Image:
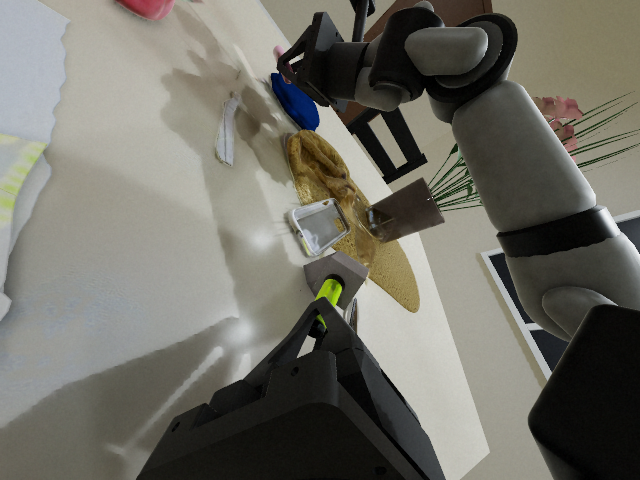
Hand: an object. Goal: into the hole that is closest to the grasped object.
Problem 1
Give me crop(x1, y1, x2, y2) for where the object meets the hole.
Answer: crop(280, 250, 380, 350)
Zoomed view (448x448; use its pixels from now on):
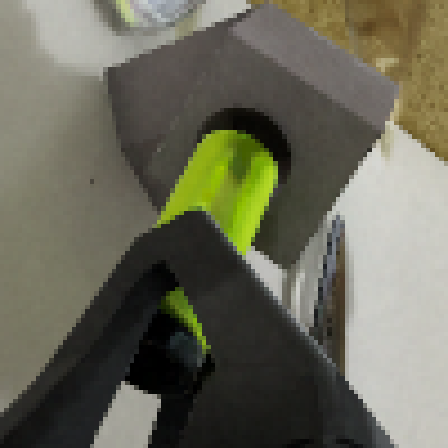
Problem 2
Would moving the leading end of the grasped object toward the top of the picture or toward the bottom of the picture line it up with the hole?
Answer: down
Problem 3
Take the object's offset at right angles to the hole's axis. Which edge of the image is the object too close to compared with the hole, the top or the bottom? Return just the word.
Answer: top
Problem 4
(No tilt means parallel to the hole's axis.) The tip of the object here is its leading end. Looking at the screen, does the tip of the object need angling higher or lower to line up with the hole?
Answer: Lower
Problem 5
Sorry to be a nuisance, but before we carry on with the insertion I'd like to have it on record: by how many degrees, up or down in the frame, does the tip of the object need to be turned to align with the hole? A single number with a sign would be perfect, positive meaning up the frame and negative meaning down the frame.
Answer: -25°
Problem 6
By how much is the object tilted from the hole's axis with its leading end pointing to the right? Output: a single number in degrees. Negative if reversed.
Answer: 5
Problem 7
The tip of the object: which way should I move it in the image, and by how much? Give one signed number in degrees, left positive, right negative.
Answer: 5°
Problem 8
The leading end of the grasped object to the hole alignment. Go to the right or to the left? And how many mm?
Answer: left, 1.4 mm
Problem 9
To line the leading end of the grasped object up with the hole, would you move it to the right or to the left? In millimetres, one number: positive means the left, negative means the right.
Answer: 1.4
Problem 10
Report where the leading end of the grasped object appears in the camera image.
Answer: (238, 158)
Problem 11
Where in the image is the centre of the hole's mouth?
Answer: (241, 156)
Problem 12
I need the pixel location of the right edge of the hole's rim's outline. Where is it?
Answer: (291, 162)
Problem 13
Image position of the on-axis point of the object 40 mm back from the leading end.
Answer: (162, 322)
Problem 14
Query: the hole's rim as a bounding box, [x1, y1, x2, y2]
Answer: [193, 106, 291, 204]
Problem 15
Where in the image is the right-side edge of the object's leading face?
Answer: (278, 166)
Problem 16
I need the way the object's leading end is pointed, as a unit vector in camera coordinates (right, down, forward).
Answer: [0.38, -0.52, 0.76]
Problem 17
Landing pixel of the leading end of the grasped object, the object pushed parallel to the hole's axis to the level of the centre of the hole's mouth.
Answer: (248, 147)
